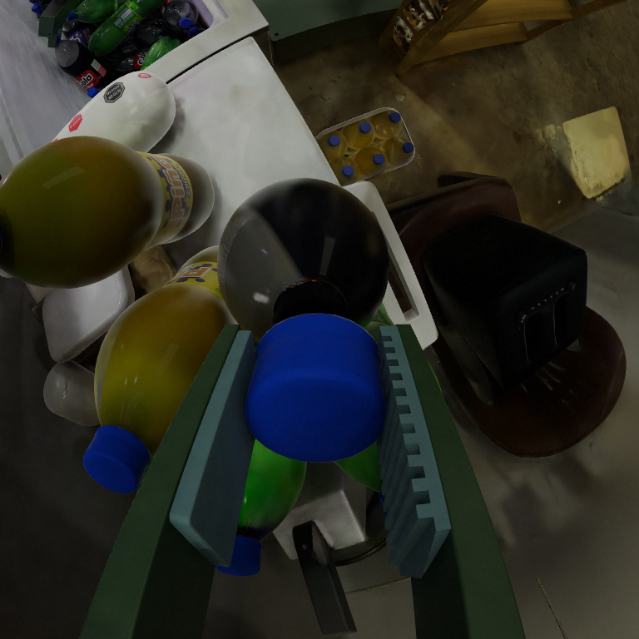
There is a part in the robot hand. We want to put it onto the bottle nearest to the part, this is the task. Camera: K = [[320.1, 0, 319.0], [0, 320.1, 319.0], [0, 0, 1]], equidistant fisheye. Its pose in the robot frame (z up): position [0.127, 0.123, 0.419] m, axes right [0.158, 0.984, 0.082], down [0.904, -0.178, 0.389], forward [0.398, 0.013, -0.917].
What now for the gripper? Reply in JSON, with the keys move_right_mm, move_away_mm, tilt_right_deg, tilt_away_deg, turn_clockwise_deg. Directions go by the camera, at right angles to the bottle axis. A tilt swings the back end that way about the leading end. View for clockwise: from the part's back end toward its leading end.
{"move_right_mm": 0.1, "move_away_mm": 0.0, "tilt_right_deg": 7, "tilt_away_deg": -8, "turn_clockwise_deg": 0}

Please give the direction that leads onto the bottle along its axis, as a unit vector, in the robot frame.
[0.00, 0.00, -1.00]

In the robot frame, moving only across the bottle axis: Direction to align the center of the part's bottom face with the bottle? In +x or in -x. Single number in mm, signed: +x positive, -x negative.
0.0

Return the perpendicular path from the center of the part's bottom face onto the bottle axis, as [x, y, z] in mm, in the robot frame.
[0.0, 0.1, 0.0]

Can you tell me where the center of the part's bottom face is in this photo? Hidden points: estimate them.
(318, 368)

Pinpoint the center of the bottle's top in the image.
(313, 334)

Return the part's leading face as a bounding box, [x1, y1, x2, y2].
[254, 313, 382, 411]

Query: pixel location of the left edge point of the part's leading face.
(255, 372)

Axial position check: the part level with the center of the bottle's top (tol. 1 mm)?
no

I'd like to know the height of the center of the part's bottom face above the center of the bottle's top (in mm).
19.1 mm

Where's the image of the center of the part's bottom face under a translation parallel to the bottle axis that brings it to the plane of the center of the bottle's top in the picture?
(313, 334)
